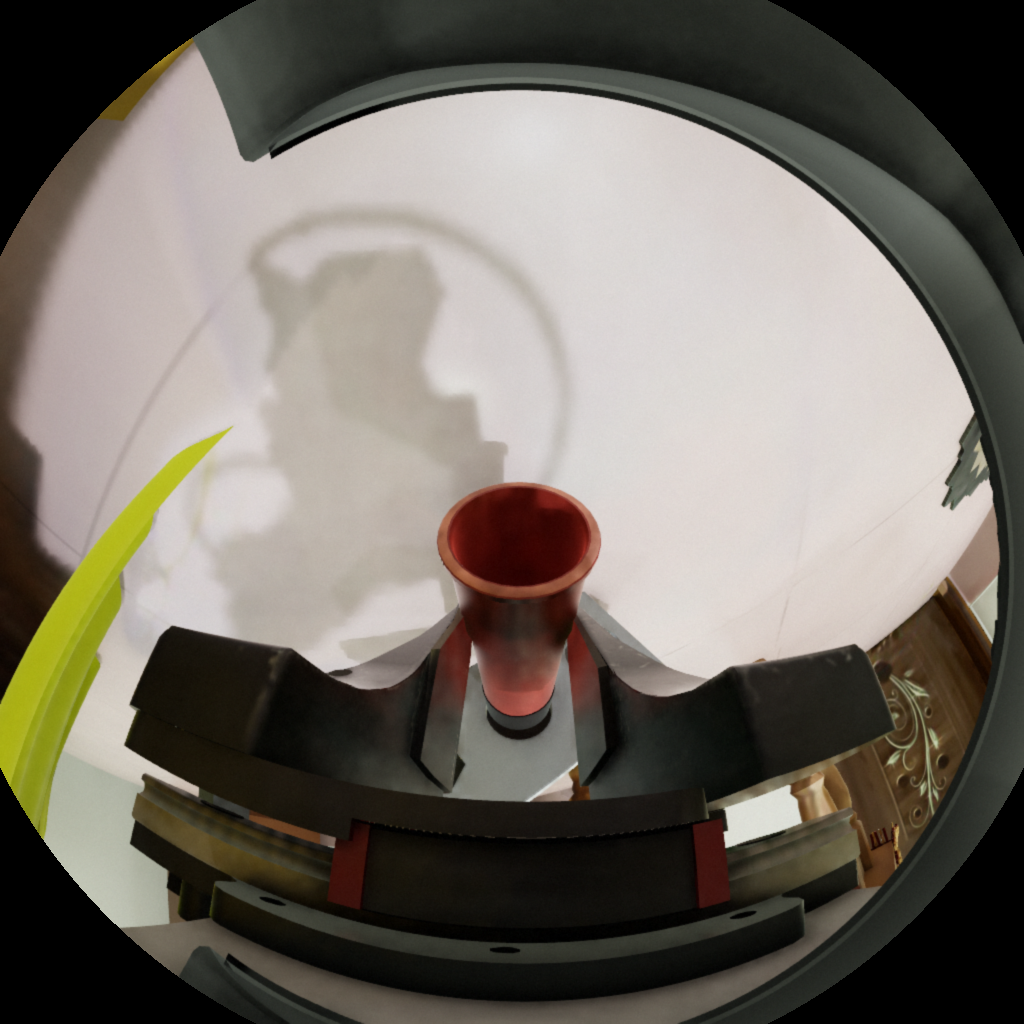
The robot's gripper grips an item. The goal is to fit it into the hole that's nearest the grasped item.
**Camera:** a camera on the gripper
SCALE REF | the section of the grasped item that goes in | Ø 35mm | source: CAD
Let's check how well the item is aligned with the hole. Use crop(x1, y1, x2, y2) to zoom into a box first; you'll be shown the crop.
crop(380, 530, 630, 780)
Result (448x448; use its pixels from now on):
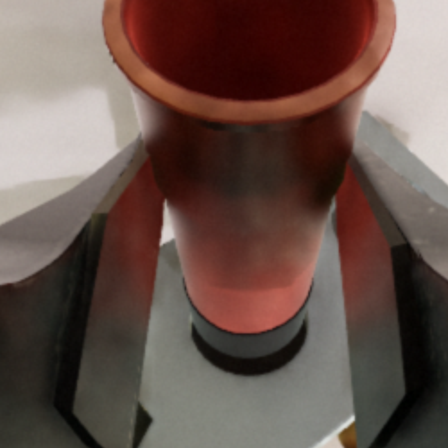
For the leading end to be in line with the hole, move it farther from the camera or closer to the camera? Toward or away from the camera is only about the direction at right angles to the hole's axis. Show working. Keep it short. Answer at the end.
Leading end at (248, 305), hole at (249, 320)
Gap along the axis ≈ 9.6 mm
Pushed straight in, it lands at (247, 315)
Its miss has a component of 4.9 px farther from the camera
Scale that way ≈ 2.91 px/mm
Offset = 4.9 / 2.91 = 1.7 mm
Final answer: closer
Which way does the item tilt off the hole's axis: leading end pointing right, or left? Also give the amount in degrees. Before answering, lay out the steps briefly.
Leading end at (248, 305)
50 mm back along its center line: (248, 232)
If it were straight, that would be at (250, 235)
The difference has a component of 2.3 px left
At about 4.13 px/mm, that's 2.3 / 4.13 = 0.6 mm
Its tail end leans asin(0.6 / 50) = 1° that way, so its leading end points right
Final answer: right, 1°
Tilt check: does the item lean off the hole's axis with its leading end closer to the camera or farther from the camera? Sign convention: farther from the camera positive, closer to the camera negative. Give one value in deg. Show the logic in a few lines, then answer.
If it were straight, the item would be seen about 20° from end-on
It's seen about 21° from end-on
Its tail end leans 21 - 20 = 1° farther from the camera, so its leading end points closer to the camera
Final answer: -1
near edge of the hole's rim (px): (246, 376)
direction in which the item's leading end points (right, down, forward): [0.01, 0.75, 0.66]
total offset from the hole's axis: 1.8 mm
